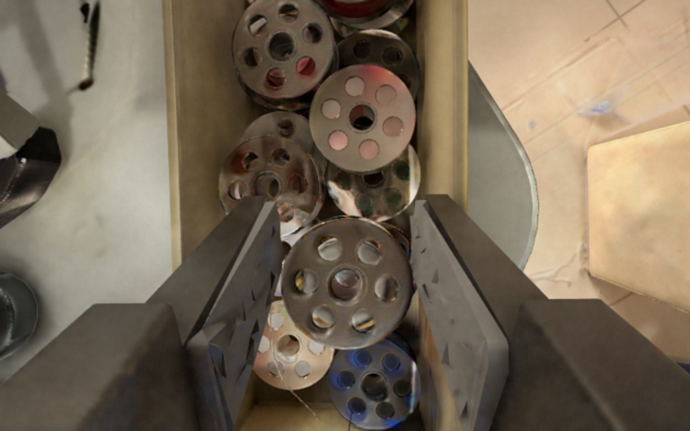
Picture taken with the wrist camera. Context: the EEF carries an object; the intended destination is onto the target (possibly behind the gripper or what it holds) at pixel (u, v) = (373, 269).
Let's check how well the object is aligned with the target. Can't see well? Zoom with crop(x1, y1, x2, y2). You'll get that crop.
crop(220, 140, 490, 410)
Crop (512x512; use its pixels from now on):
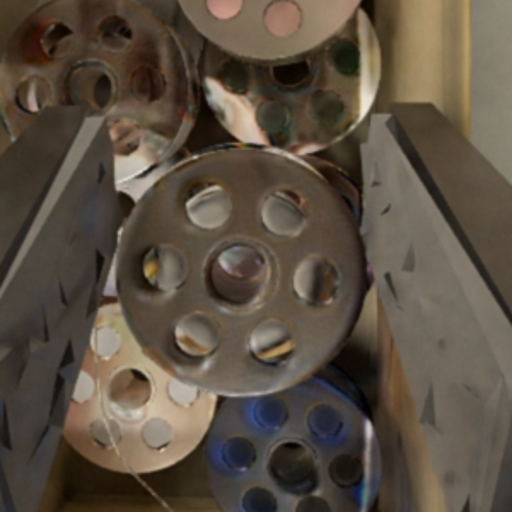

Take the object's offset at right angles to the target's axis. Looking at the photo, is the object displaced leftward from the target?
Yes

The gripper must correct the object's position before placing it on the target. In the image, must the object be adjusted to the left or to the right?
To the right

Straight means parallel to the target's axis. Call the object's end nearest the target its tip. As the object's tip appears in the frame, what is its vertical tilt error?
Tip tilted up

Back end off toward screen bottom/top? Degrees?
Toward screen bottom, 2°

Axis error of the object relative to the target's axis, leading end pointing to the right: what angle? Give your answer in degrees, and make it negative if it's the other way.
-4

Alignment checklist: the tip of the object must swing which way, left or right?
right

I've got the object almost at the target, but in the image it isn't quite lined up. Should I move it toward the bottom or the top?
bottom

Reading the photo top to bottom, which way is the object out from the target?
Toward the top
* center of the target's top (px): [290, 245]
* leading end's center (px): [242, 251]
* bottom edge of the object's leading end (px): [242, 359]
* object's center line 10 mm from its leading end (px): [241, 272]

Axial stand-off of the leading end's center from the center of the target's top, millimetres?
Unclear when looking along the axis: roughly 10 to 21 mm. A side view would help.
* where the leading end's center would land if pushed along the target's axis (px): [251, 228]
